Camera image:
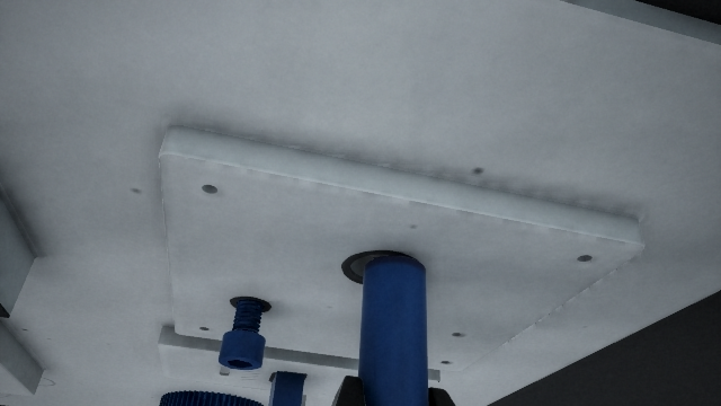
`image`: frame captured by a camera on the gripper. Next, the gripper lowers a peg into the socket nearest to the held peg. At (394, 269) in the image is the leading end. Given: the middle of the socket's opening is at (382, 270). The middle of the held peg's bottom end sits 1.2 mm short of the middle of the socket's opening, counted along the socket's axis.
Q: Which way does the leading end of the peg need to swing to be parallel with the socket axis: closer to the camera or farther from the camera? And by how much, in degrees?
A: 0°
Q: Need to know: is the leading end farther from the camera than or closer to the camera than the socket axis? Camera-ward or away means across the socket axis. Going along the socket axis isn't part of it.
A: closer
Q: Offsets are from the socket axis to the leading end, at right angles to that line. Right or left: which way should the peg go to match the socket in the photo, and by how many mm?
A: Left, 3.3 mm
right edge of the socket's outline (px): (414, 271)
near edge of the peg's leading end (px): (395, 254)
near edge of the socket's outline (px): (382, 254)
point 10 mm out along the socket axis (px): (380, 305)
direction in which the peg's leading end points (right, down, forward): [0.05, -0.83, 0.56]
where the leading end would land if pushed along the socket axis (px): (394, 264)
